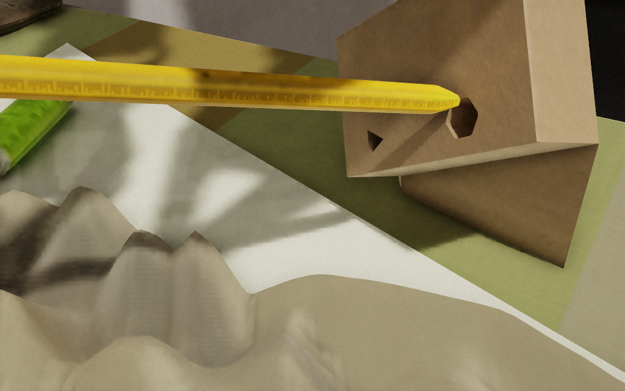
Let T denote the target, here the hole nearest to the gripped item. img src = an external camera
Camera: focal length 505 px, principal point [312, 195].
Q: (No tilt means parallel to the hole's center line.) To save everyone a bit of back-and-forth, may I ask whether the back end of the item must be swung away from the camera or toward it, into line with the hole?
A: Toward
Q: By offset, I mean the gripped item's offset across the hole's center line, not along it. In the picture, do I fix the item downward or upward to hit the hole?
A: Fix it downward in the picture.
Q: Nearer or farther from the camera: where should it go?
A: nearer
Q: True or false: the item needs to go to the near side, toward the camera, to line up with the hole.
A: True
